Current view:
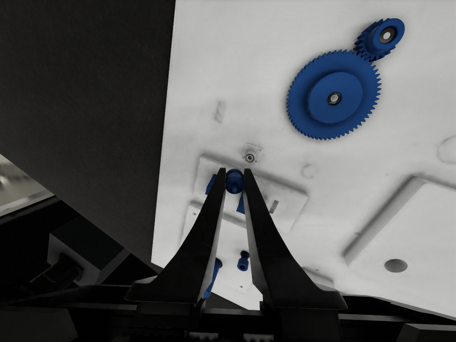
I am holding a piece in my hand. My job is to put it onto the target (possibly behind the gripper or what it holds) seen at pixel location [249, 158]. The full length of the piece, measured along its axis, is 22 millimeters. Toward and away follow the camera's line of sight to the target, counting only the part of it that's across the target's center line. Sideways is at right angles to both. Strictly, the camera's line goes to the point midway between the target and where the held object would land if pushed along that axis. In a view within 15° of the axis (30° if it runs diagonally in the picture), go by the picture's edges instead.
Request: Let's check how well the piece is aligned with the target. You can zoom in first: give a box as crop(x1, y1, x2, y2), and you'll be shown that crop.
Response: crop(180, 130, 280, 230)
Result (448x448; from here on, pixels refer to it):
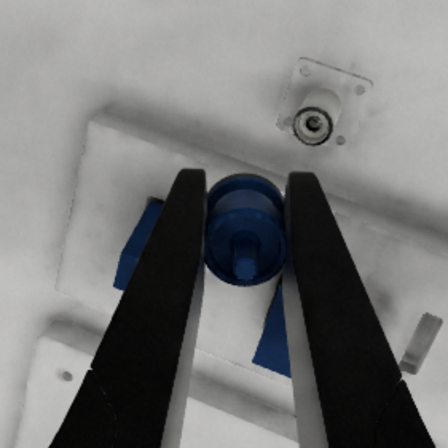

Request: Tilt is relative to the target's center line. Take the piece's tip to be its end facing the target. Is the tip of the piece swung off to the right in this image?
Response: No.

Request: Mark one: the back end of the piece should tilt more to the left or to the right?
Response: left

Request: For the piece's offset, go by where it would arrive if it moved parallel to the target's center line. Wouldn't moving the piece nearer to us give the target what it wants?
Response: Yes

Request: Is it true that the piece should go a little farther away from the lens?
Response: No

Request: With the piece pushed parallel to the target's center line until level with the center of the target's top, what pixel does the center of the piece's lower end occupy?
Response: (281,149)

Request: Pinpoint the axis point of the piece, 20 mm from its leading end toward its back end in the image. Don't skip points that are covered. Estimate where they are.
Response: (245,264)

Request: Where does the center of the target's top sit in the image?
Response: (312,127)

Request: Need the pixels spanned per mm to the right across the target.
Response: 4.9

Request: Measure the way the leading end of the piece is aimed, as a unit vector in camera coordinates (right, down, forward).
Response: [0.03, -0.35, 0.94]

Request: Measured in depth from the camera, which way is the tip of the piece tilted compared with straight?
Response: Away from the camera

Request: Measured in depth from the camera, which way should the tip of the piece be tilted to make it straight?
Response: Toward the camera

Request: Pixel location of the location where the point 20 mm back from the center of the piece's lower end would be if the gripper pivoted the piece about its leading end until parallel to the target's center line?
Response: (212,266)

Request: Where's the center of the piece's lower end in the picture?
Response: (244,211)

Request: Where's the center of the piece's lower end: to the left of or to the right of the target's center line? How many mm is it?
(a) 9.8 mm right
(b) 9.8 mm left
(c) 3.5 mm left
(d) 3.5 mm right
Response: c

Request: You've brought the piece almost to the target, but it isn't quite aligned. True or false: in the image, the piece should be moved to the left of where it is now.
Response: False
